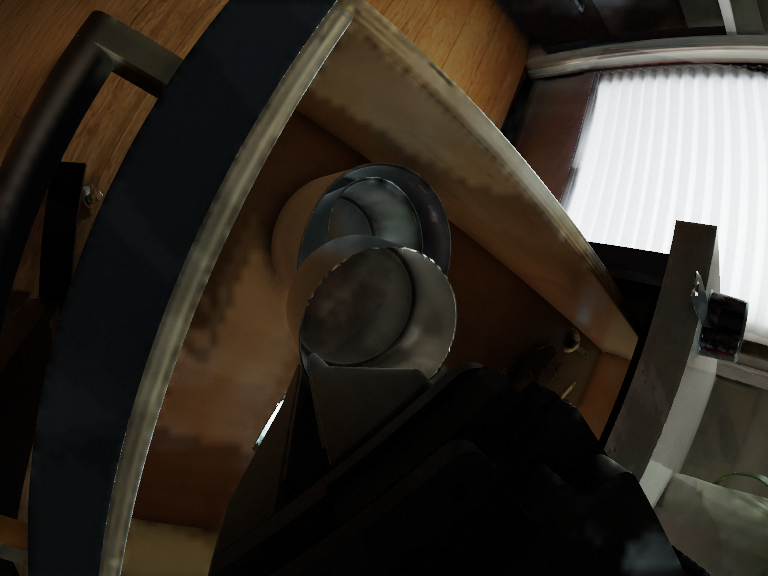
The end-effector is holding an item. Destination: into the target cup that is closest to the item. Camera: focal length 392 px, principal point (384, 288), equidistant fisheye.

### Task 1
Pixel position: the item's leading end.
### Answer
(354, 304)
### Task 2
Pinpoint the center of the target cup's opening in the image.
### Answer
(382, 256)
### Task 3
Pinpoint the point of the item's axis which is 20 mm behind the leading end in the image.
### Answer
(374, 322)
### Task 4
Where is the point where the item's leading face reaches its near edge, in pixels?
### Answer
(290, 284)
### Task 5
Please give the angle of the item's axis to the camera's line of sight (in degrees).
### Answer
26
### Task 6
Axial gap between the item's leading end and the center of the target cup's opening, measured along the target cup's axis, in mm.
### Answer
19.8 mm
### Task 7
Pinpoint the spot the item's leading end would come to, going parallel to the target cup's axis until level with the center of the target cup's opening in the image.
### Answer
(330, 293)
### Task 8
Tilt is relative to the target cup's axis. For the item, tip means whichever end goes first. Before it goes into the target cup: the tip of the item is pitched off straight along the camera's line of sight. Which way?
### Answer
Away from the lens
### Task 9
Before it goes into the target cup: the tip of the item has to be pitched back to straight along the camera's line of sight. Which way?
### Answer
Toward the lens
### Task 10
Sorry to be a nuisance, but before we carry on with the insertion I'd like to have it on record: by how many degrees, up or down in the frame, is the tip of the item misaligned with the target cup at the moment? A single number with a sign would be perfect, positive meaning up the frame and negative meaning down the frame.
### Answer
+7°
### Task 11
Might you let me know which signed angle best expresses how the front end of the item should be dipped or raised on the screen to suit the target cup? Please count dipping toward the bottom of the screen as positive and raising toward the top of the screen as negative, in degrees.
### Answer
+7°
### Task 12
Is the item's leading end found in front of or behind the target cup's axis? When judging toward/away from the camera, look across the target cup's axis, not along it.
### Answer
In front
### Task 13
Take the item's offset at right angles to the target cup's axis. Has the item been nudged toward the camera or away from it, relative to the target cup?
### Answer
Toward it
